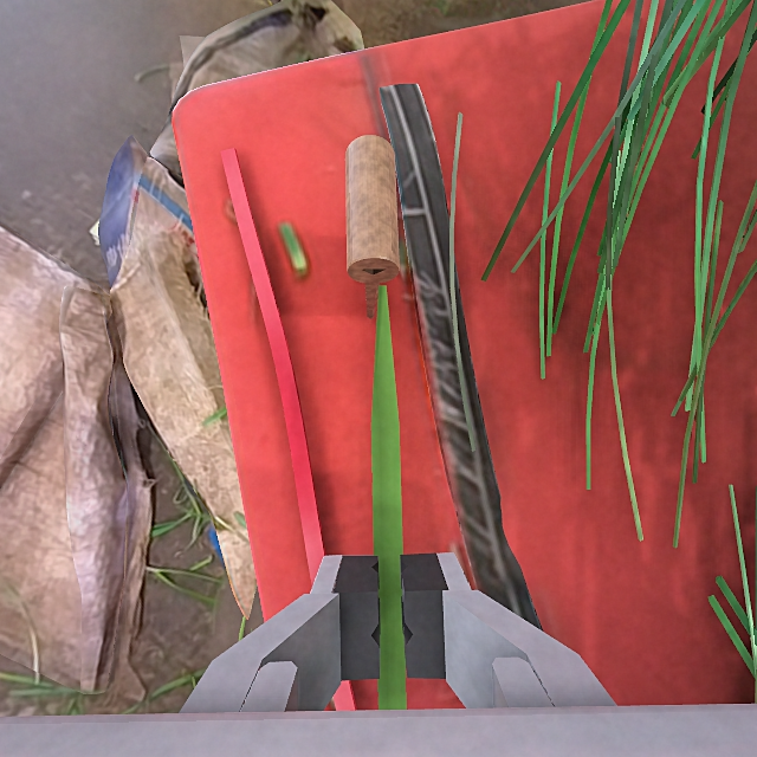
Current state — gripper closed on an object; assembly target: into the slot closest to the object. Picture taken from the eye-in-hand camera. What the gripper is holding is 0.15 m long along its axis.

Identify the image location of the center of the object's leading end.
[382, 285]

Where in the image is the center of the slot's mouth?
[373, 272]

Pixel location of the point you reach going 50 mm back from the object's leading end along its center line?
[387, 471]

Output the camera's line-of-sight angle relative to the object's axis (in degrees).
70 deg

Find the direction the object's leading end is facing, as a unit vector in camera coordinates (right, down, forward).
[-0.03, -1.00, 0.04]

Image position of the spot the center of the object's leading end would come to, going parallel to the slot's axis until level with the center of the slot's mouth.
[381, 264]

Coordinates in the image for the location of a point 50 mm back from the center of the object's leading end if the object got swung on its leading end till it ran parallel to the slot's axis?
[388, 475]

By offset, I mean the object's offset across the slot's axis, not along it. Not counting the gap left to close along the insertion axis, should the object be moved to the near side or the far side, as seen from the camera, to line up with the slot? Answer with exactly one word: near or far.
far

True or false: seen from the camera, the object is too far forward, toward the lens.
True

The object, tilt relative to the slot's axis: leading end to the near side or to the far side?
Near side

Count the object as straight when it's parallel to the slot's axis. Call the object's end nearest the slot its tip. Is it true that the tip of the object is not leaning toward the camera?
No
